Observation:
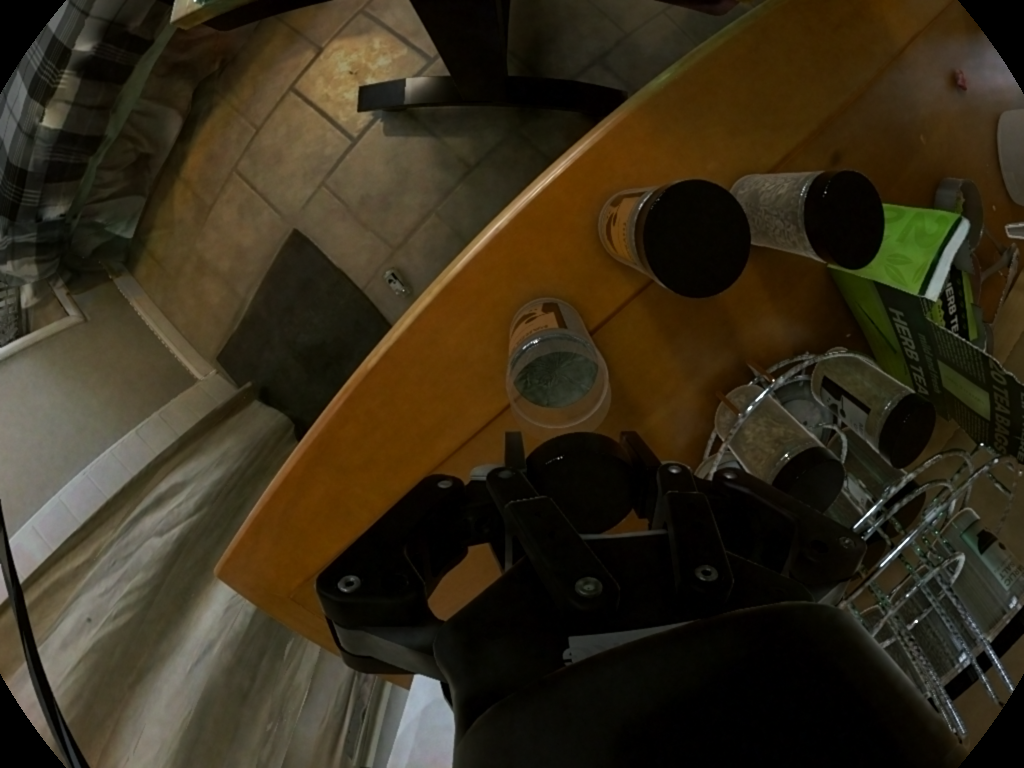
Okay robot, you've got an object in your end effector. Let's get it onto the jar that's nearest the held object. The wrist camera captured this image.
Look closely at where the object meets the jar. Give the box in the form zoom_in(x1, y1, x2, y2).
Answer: zoom_in(400, 260, 690, 550)
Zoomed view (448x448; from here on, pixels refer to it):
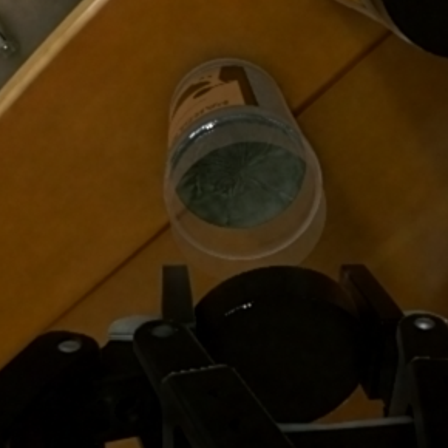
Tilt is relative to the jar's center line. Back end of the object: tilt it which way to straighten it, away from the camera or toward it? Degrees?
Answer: Toward the camera, 3°
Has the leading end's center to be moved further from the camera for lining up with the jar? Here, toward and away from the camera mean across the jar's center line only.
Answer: No
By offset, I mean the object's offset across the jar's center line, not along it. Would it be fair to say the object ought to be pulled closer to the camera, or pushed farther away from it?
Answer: pulled
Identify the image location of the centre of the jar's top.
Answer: [244, 192]
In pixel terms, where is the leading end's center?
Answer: [272, 337]
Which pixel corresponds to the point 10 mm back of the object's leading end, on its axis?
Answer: [277, 364]
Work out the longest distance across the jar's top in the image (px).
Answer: 159 px
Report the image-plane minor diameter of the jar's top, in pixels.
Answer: 144 px
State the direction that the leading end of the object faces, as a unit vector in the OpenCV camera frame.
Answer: [0.00, -0.46, 0.89]
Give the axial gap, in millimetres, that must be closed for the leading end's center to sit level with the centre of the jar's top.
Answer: 30.3 mm
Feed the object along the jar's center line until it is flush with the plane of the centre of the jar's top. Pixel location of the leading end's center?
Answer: [259, 274]
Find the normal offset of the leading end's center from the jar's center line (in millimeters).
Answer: 26.8 mm
